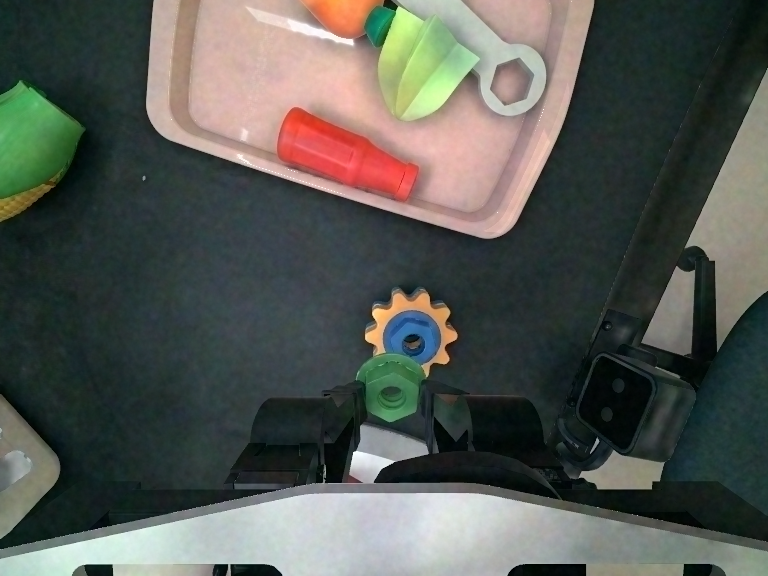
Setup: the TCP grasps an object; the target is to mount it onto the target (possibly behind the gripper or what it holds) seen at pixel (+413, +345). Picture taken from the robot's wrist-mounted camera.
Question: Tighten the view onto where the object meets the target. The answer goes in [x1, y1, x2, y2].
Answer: [330, 270, 470, 410]
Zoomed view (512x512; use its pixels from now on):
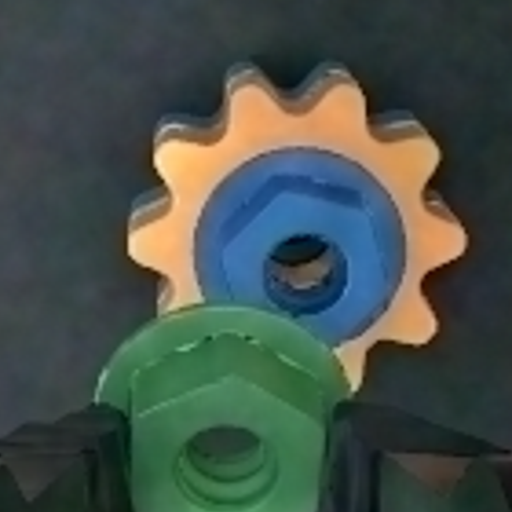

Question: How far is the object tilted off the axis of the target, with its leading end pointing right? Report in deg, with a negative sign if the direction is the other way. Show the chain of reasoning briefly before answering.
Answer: Leading end at (223, 412)
10 mm back along its center line: (225, 458)
If it were straight, that would be at (226, 445)
The difference has a component of 2.8 px left
At about 7.96 px/mm, that's 2.8 / 7.96 = 0.4 mm
Its back end leans asin(0.4 / 10) = 2° that way, so its leading end points right
So: 2

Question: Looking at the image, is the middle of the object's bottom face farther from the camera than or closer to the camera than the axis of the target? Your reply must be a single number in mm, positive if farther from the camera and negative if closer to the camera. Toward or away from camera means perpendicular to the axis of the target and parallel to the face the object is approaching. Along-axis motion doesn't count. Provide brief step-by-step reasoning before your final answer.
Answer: Leading end at (223, 412), target at (305, 275)
Gap along the axis ≈ 29.8 mm
Pushed straight on, it lands at (217, 330)
Its miss has a component of 40.2 px farther from the camera
Scale that way ≈ 6.24 px/mm
Offset = 40.2 / 6.24 = 6.4 mm
So: 6.4

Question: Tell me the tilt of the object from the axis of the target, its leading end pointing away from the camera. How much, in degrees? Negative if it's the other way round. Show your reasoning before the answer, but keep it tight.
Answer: If it were straight, the object would be seen about 24° from end-on
It's seen about 34° from end-on
Its back end leans 34 - 24 = 10° farther from the camera, so its leading end points closer to the camera
So: -10

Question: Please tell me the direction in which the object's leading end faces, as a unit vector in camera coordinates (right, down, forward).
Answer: [-0.01, -0.35, 0.94]
